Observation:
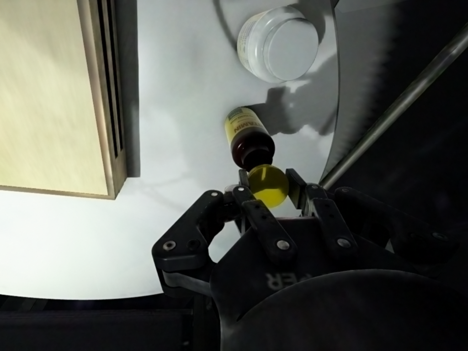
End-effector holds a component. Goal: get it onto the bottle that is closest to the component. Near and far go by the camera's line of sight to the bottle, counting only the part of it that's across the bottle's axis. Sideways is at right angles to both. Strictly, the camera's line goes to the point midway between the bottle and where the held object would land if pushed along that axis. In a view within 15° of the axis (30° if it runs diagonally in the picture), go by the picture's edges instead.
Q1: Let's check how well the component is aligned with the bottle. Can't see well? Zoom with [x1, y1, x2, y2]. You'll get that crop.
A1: [200, 130, 300, 230]
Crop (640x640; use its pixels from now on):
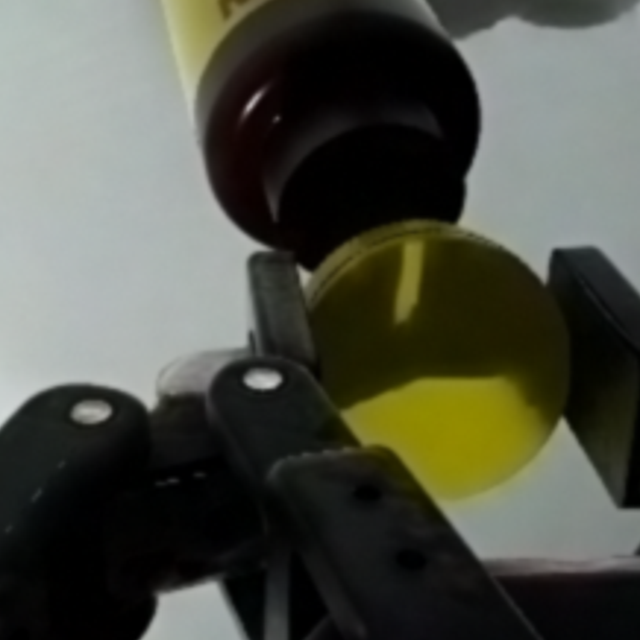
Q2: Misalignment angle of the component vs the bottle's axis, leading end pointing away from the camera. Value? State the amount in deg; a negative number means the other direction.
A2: +28
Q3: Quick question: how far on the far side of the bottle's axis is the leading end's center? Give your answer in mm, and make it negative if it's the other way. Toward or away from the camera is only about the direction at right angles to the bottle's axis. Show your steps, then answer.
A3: Leading end at (416, 349), bottle at (371, 207)
Gap along the axis ≈ 26.9 mm
Pushed straight on, it lands at (373, 247)
Its miss has a component of 37.1 px further from the camera
Scale that way ≈ 4.67 px/mm
Offset = 37.1 / 4.67 = 7.9 mm
Answer: +7.9
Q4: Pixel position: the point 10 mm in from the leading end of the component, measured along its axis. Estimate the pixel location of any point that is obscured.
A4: (429, 365)
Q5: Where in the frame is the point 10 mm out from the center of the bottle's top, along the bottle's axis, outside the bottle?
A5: (387, 242)
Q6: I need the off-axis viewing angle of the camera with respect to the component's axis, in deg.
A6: 17
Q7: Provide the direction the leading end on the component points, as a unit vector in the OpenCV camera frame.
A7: [-0.02, -0.19, 0.98]
